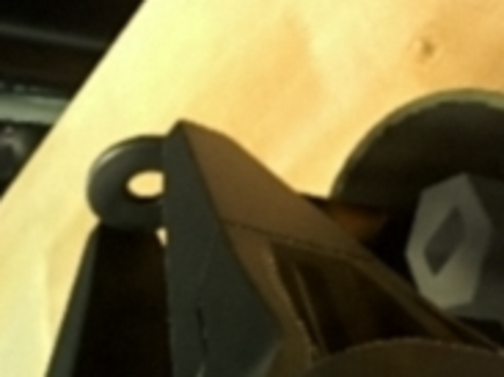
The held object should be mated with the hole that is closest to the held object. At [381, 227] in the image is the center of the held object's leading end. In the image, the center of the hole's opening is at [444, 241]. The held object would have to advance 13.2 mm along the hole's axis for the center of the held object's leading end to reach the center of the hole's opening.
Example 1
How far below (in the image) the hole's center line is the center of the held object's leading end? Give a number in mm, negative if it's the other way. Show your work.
Leading end at [381, 227], hole at [444, 241]
Gap along the axis ≈ 13.2 mm
Pushed straight in, it lands at [436, 237]
Its miss has a component of 2.1 px toward the top of the picture
Scale that way ≈ 5.22 px/mm
Offset = 2.1 / 5.22 = 0.4 mm
So: -0.4

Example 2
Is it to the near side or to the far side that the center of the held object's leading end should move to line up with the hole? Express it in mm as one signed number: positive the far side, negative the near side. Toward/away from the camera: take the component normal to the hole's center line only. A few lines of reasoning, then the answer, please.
Leading end at [381, 227], hole at [444, 241]
Gap along the axis ≈ 13.2 mm
Pushed straight in, it lands at [436, 237]
Its miss has a component of 9.1 px to the far side
Scale that way ≈ 2.97 px/mm
Offset = 9.1 / 2.97 = 3.1 mm
So: -3.1

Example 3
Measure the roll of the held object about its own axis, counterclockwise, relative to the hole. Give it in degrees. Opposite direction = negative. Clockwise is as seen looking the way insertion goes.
4
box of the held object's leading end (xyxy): [371, 210, 390, 243]
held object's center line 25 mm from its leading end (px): [263, 206]
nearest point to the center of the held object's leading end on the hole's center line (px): [389, 231]
